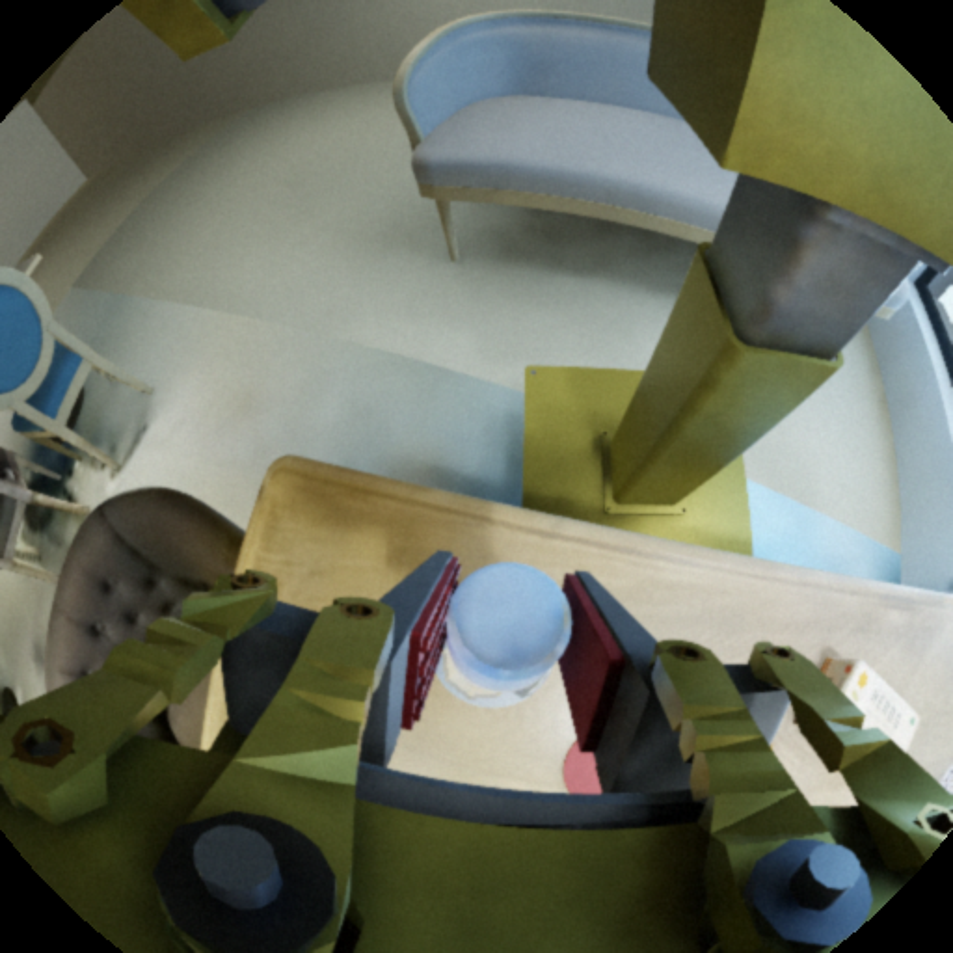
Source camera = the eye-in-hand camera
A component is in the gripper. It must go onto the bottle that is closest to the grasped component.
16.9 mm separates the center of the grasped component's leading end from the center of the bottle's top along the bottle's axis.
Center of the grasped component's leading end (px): (502, 639)
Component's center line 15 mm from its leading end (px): (507, 625)
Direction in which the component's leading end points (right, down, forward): [-0.03, 0.60, 0.80]
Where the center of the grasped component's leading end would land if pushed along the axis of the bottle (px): (504, 635)

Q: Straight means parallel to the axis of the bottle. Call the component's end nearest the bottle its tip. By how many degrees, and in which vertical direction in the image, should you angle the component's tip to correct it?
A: 19° up

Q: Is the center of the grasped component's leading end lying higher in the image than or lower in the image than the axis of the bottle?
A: Higher

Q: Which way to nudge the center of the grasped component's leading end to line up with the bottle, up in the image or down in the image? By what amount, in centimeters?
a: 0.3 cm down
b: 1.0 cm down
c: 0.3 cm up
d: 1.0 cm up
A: b
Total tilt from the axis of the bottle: 20°
